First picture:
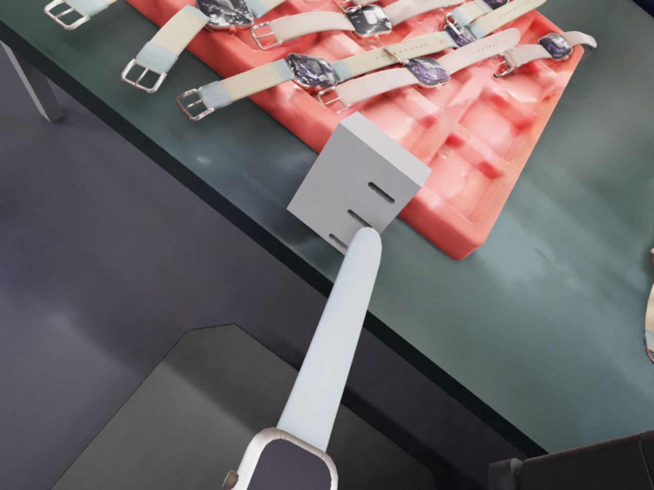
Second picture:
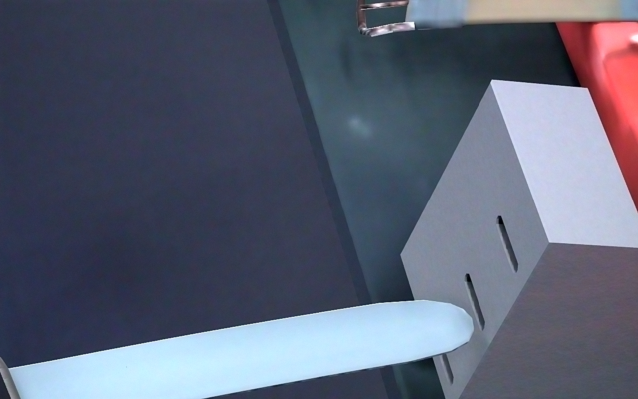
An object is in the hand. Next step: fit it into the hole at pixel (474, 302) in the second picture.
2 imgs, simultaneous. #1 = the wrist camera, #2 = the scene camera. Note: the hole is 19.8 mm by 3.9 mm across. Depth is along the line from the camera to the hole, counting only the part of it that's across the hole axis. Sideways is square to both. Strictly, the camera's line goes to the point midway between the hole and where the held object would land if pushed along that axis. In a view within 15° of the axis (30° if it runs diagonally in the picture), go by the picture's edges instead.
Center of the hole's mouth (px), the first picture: [359, 220]
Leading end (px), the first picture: [372, 229]
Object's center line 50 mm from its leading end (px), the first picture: [354, 286]
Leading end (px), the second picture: [470, 320]
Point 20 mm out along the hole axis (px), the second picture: [409, 298]
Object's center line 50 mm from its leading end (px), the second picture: [308, 348]
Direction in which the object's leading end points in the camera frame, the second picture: [0.89, -0.12, 0.45]
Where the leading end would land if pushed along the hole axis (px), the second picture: [488, 321]
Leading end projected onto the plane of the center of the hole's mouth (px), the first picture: [374, 226]
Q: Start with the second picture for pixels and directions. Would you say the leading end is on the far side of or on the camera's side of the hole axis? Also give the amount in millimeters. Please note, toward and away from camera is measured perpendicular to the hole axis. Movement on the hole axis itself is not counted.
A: Camera's side, 9 mm
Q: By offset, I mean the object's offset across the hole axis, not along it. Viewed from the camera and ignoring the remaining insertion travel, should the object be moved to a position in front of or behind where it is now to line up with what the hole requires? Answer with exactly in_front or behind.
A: behind
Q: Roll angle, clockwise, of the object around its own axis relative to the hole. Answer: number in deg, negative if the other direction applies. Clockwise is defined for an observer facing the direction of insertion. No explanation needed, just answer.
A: -0.8
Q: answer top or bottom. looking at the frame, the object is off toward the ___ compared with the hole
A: bottom
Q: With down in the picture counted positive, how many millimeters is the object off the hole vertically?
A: 5 mm
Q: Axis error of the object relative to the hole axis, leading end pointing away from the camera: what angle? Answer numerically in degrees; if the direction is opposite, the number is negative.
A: 4.0
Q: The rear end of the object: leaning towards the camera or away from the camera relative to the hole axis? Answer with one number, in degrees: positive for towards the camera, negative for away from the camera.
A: 4.0
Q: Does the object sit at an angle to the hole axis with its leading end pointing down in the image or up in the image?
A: Up
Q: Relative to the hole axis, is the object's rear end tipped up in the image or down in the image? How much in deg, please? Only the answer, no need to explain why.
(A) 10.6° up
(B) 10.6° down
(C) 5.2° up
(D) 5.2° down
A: B
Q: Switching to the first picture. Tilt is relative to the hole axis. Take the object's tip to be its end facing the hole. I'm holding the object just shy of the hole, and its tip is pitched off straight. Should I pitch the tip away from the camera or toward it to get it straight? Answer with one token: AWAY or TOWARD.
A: AWAY
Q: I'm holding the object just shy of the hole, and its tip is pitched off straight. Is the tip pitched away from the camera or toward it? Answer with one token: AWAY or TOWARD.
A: TOWARD
